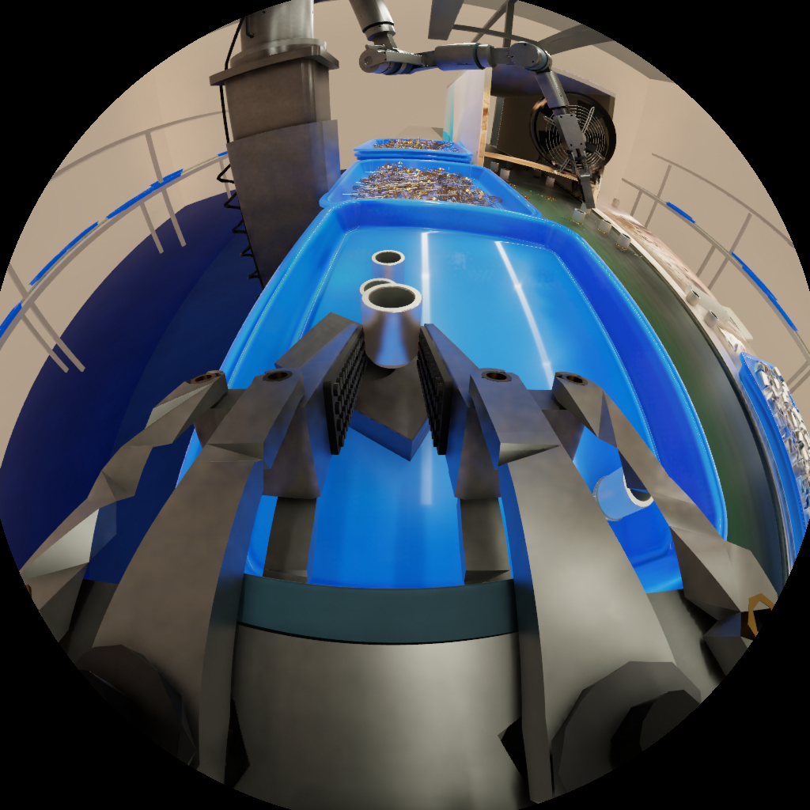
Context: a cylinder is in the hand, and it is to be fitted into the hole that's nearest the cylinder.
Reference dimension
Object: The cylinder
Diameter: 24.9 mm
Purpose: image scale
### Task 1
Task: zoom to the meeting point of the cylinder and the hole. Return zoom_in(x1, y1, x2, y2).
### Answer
zoom_in(280, 270, 460, 450)
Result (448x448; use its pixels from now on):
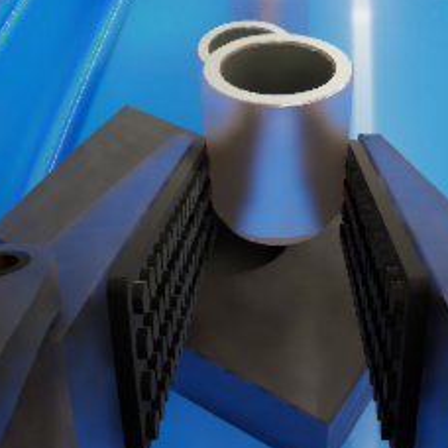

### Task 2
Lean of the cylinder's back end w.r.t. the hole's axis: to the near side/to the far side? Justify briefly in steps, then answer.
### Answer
Bottom at (277, 209)
30 mm back along its center line: (277, 71)
If it were straight, that would be at (276, 83)
The difference has a component of 13.1 px to the far side
At about 3.61 px/mm, that's 13.1 / 3.61 = 3.6 mm
Its back end leans asin(3.6 / 30) = 7° that way, so its bottom points to the near side
Answer: far side

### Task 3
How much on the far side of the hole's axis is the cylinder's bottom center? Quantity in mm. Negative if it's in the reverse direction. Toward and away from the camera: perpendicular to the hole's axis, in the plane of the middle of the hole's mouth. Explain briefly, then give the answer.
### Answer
Bottom at (277, 209), hole at (230, 222)
Gap along the axis ≈ 11.7 mm
Pushed straight in, it lands at (278, 248)
Its miss has a component of 28.6 px to the near side
Scale that way ≈ 3.65 px/mm
Offset = 28.6 / 3.65 = 7.8 mm
Answer: -7.8

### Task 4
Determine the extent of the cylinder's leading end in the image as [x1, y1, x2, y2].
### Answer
[222, 175, 333, 246]

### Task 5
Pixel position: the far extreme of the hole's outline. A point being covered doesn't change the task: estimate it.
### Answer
(229, 176)

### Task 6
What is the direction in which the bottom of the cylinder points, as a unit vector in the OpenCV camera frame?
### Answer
[-0.03, 0.64, 0.77]

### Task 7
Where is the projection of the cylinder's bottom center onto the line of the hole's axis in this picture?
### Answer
(227, 182)
